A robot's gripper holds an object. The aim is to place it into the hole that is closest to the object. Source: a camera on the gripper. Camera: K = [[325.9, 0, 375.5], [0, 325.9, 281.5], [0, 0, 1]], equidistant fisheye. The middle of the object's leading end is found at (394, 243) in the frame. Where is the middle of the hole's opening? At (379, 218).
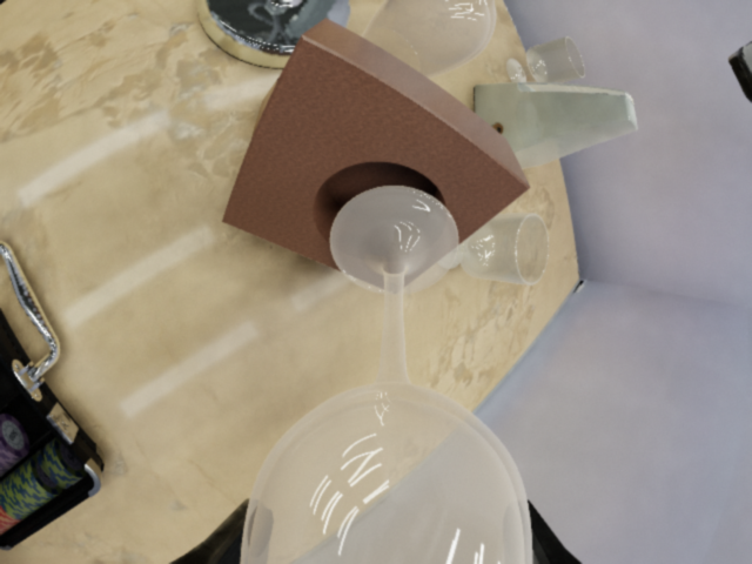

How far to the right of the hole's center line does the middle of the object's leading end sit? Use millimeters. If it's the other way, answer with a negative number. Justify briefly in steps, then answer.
Leading end at (394, 243), hole at (379, 218)
Gap along the axis ≈ 9.5 mm
Pushed straight in, it lands at (394, 231)
Its miss has a component of 15.4 px to the right
Scale that way ≈ 1.76 px/mm
Offset = 15.4 / 1.76 = 8.8 mm
Answer: 8.8
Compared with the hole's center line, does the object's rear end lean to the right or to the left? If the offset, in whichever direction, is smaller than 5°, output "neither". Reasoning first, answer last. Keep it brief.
Leading end at (394, 243)
50 mm back along its center line: (393, 305)
If it were straight, that would be at (392, 322)
The difference has a component of 0.0 px to the right
At about 2.2 px/mm, that's 0.0 / 2.2 = 0.0 mm
Its rear end leans asin(0.0 / 50) = 0° that way
Answer: neither
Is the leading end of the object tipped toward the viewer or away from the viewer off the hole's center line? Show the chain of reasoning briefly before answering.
Leading end at (394, 243)
50 mm back along its center line: (393, 305)
If it were straight, that would be at (392, 322)
The difference has a component of 13.8 px toward the viewer
At about 1.12 px/mm, that's 13.8 / 1.12 = 12.3 mm
Its rear end leans asin(12.3 / 50) = 14° that way, so its leading end points away from the viewer
Answer: away
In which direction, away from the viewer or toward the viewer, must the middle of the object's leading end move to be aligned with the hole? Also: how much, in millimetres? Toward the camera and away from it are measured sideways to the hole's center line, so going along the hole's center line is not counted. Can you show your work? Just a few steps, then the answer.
Leading end at (394, 243), hole at (379, 218)
Gap along the axis ≈ 9.5 mm
Pushed straight in, it lands at (394, 231)
Its miss has a component of 12.7 px away from the viewer
Scale that way ≈ 1.27 px/mm
Offset = 12.7 / 1.27 = 10.0 mm
Answer: 10.0 mm toward
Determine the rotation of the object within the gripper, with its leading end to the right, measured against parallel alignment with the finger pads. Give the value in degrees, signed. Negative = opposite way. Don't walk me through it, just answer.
0
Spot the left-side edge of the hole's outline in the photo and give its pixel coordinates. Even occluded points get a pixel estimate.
(313, 216)
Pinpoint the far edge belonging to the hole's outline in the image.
(378, 261)
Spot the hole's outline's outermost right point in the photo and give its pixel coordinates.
(446, 222)
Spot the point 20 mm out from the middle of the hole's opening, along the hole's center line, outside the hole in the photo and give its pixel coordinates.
(377, 244)
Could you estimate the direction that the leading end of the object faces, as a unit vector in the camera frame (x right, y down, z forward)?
[0.05, -0.63, 0.77]
